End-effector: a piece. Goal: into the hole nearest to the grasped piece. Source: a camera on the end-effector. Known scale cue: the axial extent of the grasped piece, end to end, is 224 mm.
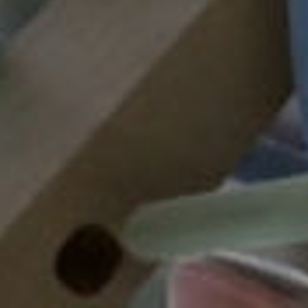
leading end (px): [140, 233]
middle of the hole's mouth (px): [88, 259]
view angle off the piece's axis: 36°
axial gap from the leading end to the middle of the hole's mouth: 5 mm
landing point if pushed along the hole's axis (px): [110, 235]
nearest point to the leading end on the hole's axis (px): [119, 258]

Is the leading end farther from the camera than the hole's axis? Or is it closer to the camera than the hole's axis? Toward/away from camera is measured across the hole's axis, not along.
farther

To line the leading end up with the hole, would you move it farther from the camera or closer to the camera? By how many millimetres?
closer, 2 mm

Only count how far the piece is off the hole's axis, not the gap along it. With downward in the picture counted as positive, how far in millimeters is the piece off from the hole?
-2 mm

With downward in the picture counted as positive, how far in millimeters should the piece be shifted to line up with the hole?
+2 mm

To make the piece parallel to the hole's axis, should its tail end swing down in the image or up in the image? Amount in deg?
down, 4°

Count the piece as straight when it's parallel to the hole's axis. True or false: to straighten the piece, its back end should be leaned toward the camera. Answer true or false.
true
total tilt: 5°
